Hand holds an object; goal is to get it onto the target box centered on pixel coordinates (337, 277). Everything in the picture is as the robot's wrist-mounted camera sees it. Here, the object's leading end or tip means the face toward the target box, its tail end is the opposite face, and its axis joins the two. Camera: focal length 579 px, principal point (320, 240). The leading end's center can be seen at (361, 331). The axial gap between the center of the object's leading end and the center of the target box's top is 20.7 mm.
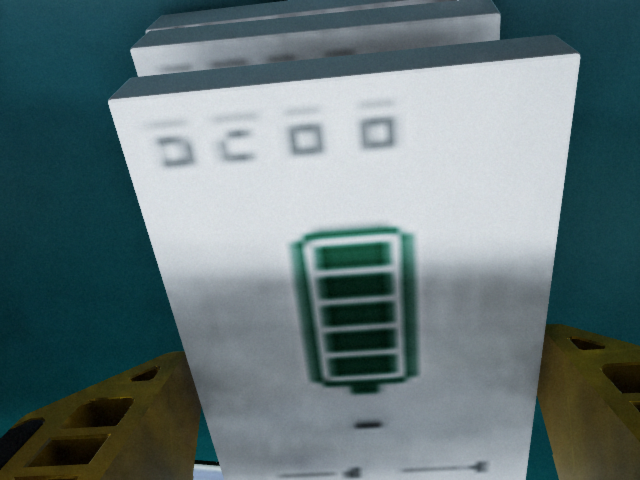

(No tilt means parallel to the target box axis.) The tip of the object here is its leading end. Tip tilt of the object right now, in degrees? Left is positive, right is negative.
+3°
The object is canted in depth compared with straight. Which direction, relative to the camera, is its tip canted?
Away from the camera
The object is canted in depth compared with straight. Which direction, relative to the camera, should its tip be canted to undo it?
Toward the camera
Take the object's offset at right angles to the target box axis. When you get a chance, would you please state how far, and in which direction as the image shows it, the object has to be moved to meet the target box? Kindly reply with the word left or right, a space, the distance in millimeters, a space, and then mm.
left 6.6 mm
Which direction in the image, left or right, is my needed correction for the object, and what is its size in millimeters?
Left, 6.6 mm
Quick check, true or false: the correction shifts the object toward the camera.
False
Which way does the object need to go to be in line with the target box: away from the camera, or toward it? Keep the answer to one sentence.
It needs to go away from the camera.
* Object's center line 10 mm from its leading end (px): (362, 360)
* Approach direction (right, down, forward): [0.07, -0.58, 0.81]
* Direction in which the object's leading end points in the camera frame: [0.02, -0.53, 0.85]
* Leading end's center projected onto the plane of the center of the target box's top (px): (362, 277)
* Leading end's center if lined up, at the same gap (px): (333, 332)
